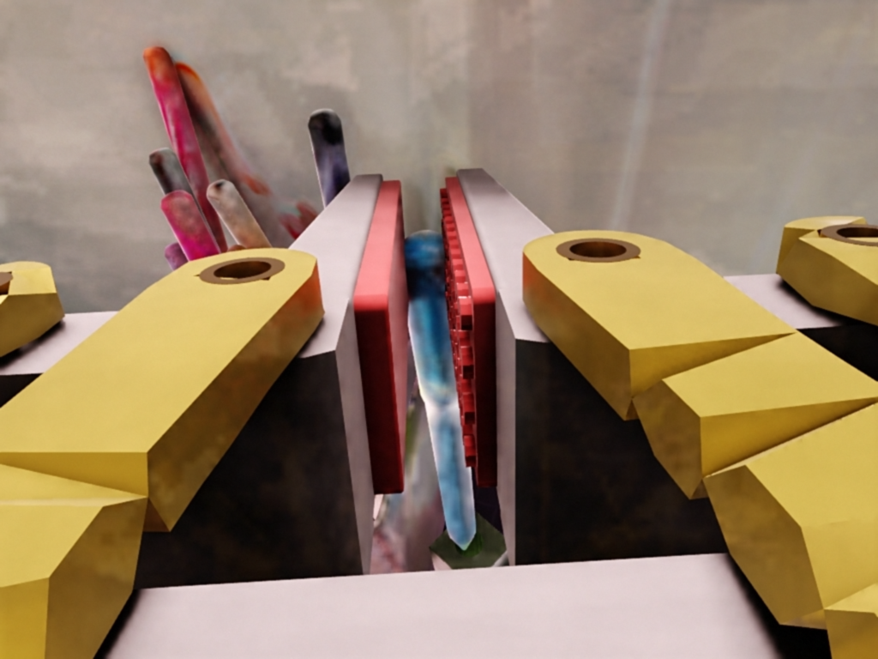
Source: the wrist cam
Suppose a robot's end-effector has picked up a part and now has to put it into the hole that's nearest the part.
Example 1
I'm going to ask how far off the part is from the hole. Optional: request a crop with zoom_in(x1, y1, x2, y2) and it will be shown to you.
zoom_in(410, 510, 510, 610)
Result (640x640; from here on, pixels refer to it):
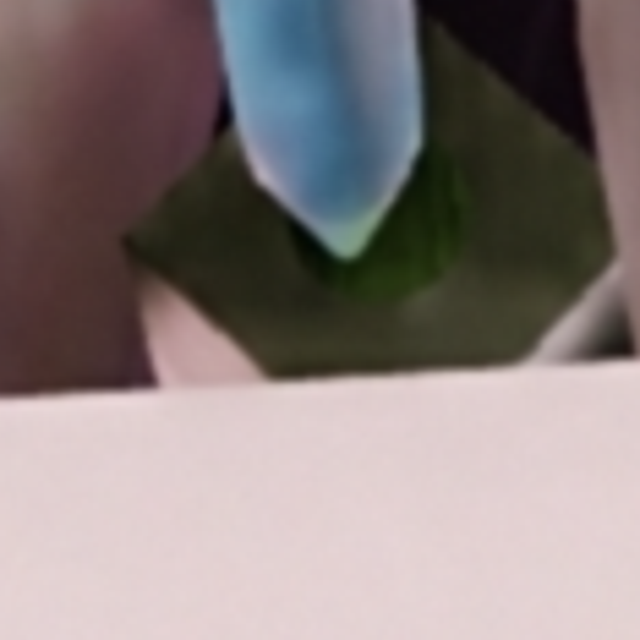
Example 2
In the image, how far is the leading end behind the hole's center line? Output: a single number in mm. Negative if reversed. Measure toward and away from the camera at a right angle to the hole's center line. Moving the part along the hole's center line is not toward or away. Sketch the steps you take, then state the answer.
Leading end at [346, 242], hole at [377, 209]
Gap along the axis ≈ 7.1 mm
Pushed straight in, it lands at [354, 292]
Its miss has a component of 79.2 px toward the viewer
Scale that way ≈ 19.09 px/mm
Offset = 79.2 / 19.09 = 4.1 mm
So: -4.1
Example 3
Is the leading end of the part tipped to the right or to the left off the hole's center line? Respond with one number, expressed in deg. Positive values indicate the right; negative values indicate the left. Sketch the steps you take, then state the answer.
Leading end at [346, 242]
20 mm back along its center line: [324, 75]
If it were straight, that would be at [321, 84]
The difference has a component of 4.1 px to the right
At about 21.49 px/mm, that's 4.1 / 21.49 = 0.2 mm
Its upper end leans asin(0.2 / 20) = 1° that way, so its leading end points to the left
So: -1
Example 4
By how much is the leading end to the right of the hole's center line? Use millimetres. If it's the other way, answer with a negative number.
-1.8
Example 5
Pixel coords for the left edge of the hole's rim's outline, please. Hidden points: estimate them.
[284, 223]
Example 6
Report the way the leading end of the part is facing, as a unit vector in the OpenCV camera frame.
[0.08, 0.65, 0.76]
